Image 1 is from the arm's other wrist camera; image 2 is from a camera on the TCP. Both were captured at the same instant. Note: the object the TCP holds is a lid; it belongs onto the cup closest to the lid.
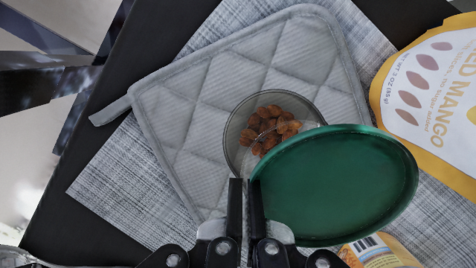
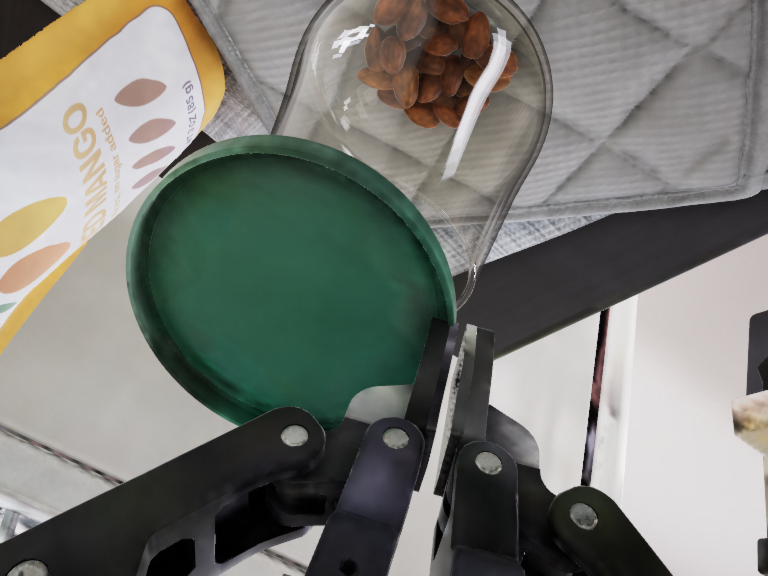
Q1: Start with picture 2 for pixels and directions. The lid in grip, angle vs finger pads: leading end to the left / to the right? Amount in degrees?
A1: 0°
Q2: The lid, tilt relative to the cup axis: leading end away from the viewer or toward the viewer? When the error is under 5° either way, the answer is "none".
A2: away
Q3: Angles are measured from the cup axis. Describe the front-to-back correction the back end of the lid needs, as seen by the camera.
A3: Leaning away from the camera
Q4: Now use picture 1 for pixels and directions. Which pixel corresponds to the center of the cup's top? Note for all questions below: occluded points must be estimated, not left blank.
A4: (296, 174)
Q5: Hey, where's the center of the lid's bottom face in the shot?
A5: (326, 191)
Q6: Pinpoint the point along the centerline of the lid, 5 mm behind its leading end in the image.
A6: (328, 198)
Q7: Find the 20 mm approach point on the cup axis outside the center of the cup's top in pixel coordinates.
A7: (305, 188)
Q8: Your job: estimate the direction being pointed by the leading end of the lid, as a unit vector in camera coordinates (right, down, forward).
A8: [-0.01, -0.60, 0.80]
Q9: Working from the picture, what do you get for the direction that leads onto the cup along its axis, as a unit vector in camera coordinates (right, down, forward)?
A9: [-0.06, -0.26, 0.97]
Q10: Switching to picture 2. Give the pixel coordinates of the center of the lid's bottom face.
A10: (290, 301)
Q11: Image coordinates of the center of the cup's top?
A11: (356, 256)
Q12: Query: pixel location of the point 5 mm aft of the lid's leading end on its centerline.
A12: (284, 311)
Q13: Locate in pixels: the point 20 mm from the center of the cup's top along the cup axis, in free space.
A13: (333, 311)
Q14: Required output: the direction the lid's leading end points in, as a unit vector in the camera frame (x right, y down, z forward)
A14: [0.21, -0.51, 0.83]
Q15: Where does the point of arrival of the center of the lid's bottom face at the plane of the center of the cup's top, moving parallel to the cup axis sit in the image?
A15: (317, 243)
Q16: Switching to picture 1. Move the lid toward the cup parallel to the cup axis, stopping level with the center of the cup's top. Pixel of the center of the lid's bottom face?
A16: (314, 176)
